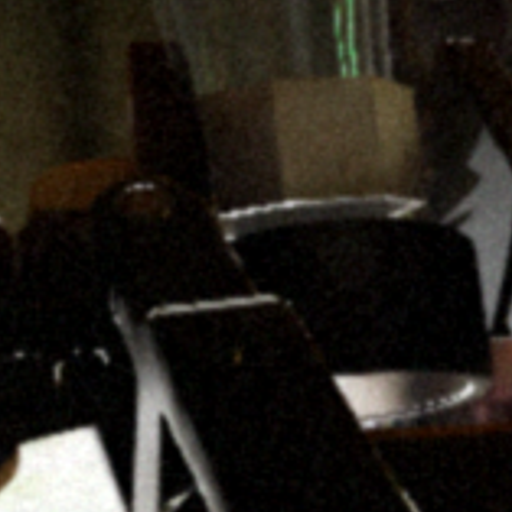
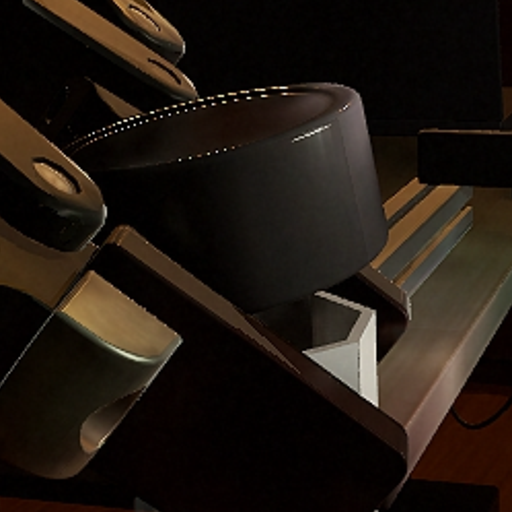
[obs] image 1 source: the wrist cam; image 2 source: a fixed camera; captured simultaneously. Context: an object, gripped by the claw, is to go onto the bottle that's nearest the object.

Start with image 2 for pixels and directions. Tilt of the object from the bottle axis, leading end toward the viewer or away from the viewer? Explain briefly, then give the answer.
If it were straight, the object would be seen about 75° from end-on
It's seen about 74° from end-on
Its back end leans 75 - 74 = 1° toward the viewer, so its leading end points away from the viewer
Answer: Away
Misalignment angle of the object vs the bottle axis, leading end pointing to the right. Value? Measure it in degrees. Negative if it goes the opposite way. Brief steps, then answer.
Leading end at [237, 270]
10 mm back along its center line: [215, 186]
If it were straight, that would be at [232, 183]
The difference has a component of 16.8 px to the left
At about 9.07 px/mm, that's 16.8 / 9.07 = 1.9 mm
Its back end leans asin(1.9 / 10) = 11° that way, so its leading end points to the right
Answer: 11
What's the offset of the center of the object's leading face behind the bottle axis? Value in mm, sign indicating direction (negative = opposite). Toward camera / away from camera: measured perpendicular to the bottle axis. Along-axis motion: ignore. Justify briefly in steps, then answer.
Image 2: leading end at [237, 270], bottle at [242, 323]
Image 1: leading end at [327, 261], bottle at [299, 219]
Let g be the gap along the axis, d the offset away from image 2's camera, and s the offset to the right in image 2
s ≈ -0.2 mm
In image 2 it looks 6.0 mm out along the axis: 0.96 g + 0.29 d = 6.0
In image 1 it looks 2.7 mm across the axis (right is positive): 1.0 d - 0.05 s = 2.7
Solving: g = 5.4 mm, d = 2.7 mm
Answer: 2.7
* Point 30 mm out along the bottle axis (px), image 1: [326, 471]
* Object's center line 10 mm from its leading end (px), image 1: [335, 344]
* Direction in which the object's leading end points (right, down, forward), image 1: [-0.04, -0.91, 0.41]
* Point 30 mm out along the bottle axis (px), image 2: [227, 53]
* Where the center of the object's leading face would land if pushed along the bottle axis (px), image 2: [239, 316]
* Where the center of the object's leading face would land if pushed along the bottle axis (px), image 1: [322, 216]
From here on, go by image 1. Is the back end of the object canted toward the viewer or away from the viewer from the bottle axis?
Toward
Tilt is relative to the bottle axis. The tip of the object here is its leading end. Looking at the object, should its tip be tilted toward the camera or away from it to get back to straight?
toward
